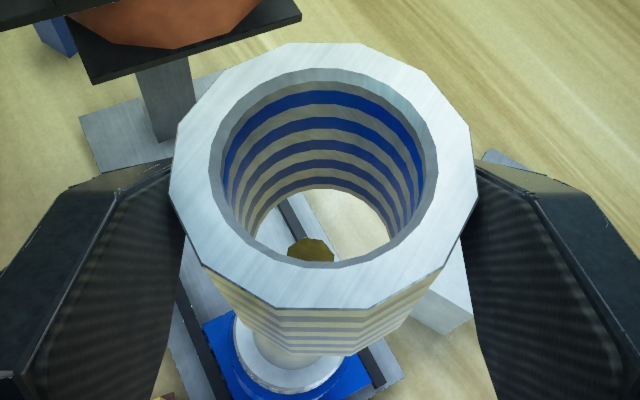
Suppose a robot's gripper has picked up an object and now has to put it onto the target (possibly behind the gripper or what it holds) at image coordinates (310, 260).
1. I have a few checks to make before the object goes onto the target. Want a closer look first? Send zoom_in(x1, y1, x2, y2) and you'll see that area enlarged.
zoom_in(200, 100, 500, 400)
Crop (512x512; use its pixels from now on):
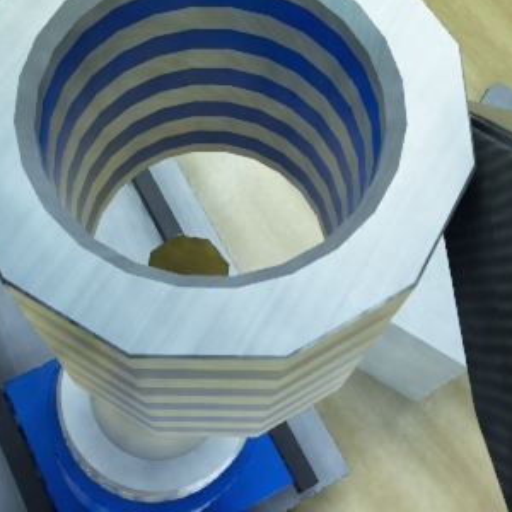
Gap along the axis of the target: 4 mm
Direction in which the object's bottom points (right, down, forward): [0.00, 0.42, 0.91]
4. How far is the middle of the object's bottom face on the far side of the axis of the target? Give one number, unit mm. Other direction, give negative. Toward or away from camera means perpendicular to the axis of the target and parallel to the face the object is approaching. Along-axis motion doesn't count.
1
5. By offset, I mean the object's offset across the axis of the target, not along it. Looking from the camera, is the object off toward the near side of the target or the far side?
Far side
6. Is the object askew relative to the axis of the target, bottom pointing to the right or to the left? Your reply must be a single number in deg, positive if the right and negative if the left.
6
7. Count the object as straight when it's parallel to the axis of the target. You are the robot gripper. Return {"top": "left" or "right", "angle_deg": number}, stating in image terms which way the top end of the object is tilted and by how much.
{"top": "left", "angle_deg": 6}
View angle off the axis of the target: 20°
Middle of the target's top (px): x=188, y=273
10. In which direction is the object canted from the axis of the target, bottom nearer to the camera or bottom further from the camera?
Further
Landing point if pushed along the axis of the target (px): x=205, y=272
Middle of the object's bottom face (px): x=208, y=261
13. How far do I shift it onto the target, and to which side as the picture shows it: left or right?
2 mm to the left
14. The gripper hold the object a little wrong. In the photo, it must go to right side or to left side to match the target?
Left side
